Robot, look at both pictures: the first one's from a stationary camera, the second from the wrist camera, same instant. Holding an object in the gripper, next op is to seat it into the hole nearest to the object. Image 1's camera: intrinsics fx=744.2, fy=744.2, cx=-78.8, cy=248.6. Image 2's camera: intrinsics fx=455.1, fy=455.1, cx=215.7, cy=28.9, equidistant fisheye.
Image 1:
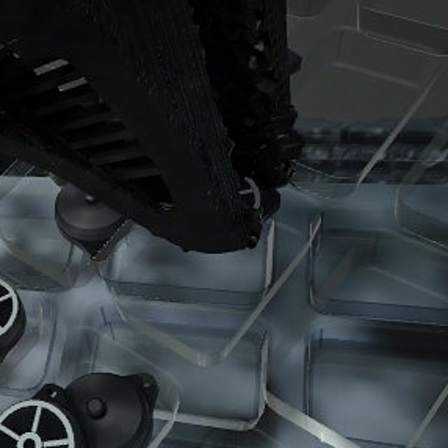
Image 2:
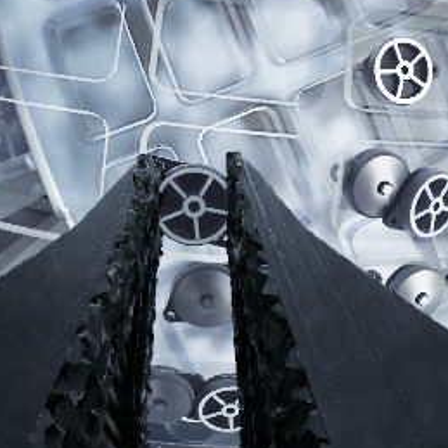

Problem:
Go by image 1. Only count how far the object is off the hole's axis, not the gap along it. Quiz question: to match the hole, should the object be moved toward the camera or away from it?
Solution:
Toward it
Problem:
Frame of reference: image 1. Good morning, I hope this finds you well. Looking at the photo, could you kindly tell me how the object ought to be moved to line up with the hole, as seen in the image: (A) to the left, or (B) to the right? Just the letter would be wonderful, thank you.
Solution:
B
